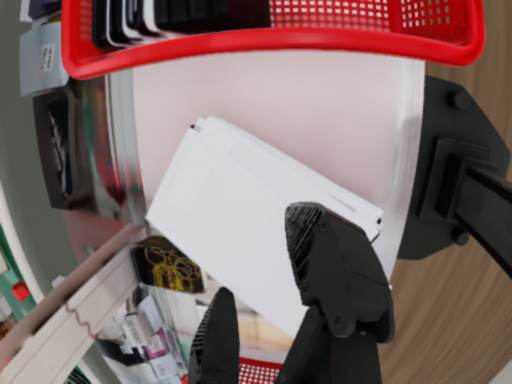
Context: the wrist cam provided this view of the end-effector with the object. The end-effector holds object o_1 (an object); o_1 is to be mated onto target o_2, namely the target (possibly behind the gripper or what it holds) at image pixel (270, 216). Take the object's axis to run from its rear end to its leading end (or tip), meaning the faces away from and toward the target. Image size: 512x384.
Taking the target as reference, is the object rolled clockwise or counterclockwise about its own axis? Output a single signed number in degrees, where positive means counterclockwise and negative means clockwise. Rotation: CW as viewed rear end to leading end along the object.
-1

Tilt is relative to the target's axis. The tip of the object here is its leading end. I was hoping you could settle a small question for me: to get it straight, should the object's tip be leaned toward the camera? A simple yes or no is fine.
Yes

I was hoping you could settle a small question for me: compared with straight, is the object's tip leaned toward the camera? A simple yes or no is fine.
No

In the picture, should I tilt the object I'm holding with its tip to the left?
Yes

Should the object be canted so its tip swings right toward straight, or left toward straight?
Left

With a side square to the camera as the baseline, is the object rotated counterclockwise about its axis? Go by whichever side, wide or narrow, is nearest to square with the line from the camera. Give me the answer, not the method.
No

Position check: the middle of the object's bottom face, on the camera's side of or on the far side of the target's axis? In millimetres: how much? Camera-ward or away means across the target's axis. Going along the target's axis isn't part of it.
Far side, 6 mm

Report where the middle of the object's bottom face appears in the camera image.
(256, 252)

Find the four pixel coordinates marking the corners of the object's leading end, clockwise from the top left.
(190, 127), (392, 286), (310, 347), (146, 217)

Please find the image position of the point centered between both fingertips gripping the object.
(255, 241)

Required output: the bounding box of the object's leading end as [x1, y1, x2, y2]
[146, 127, 392, 347]

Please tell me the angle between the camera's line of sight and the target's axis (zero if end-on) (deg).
27 degrees

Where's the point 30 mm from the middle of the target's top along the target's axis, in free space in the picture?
(265, 233)

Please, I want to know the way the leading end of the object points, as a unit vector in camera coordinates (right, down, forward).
[0.33, -0.27, 0.91]

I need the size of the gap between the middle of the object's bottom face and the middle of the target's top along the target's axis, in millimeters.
49 mm

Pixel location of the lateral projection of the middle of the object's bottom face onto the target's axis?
(261, 247)

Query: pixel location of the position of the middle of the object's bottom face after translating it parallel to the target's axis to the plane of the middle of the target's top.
(265, 221)

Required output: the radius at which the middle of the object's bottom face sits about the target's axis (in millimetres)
6 mm
